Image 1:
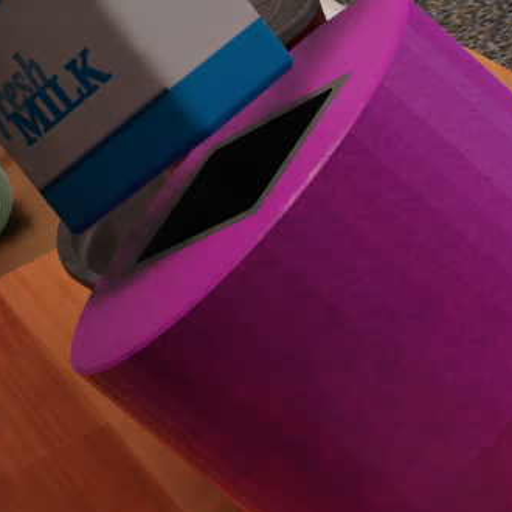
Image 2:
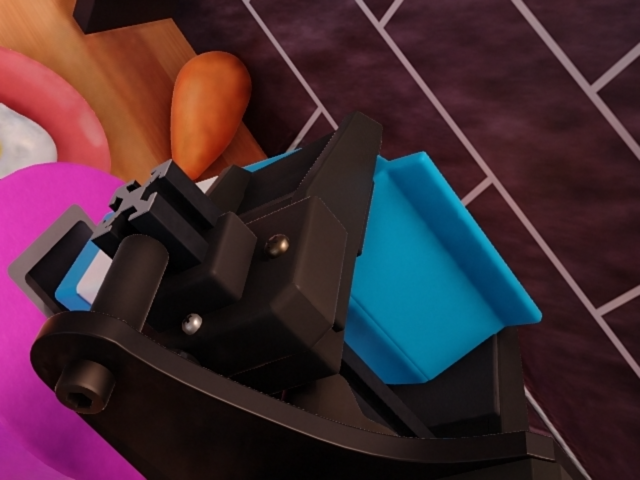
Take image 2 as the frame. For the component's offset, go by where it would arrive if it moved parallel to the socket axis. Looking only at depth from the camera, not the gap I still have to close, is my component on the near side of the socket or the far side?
It's on the far side.
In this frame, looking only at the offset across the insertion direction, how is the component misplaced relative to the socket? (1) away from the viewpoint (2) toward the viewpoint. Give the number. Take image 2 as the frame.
1
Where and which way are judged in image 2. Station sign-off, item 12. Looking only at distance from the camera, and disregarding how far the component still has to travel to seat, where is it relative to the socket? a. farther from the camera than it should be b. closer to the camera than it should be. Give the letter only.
a
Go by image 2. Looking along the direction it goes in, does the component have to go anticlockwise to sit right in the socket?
No
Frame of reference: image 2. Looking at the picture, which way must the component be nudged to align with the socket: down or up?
Up
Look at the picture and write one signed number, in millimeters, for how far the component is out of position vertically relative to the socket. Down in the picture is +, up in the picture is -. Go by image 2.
+1.8 mm
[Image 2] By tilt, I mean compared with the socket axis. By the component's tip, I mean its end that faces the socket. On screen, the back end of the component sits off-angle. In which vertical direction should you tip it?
Up
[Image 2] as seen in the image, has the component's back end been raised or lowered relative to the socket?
it's been lowered.
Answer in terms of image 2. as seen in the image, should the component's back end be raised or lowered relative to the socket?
it should be raised.
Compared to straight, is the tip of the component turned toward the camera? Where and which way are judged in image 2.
No
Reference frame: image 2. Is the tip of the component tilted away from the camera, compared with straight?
Yes
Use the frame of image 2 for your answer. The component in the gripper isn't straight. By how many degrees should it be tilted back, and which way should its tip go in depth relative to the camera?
12°, tip toward the camera
